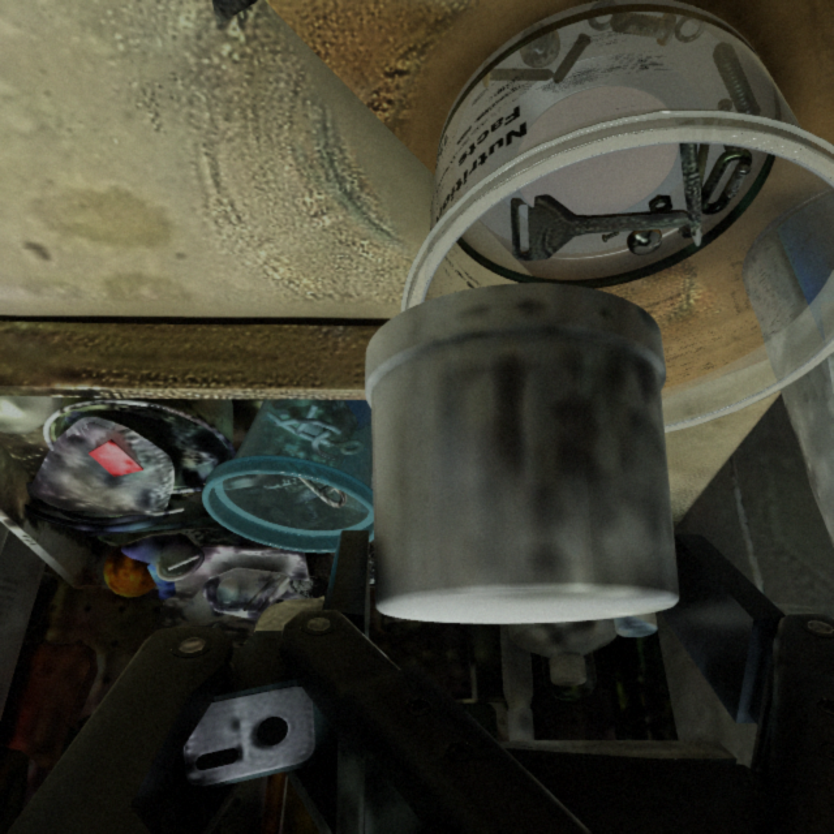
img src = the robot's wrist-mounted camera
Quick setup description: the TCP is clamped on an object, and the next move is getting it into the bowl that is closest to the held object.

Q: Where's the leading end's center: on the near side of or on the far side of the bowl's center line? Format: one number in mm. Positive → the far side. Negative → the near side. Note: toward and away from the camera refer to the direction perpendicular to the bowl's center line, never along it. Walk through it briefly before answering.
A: Leading end at (510, 359), bowl at (627, 325)
Gap along the axis ≈ 10.9 mm
Pushed straight in, it lands at (507, 324)
Its miss has a component of 19.4 px to the near side
Scale that way ≈ 2.47 px/mm
Offset = 19.4 / 2.47 = 7.9 mm
So: -7.9
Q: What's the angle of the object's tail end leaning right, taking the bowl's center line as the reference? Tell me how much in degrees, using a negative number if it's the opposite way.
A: -2
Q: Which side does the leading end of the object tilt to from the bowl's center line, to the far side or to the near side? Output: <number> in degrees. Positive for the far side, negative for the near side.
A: -11
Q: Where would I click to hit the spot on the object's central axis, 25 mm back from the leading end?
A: (516, 457)
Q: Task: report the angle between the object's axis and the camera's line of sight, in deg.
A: 65
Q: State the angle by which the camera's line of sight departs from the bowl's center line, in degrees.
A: 53
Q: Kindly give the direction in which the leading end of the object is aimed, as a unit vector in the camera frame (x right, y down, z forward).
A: [-0.01, -0.93, 0.36]
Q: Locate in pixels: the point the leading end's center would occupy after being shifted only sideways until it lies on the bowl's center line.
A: (634, 360)
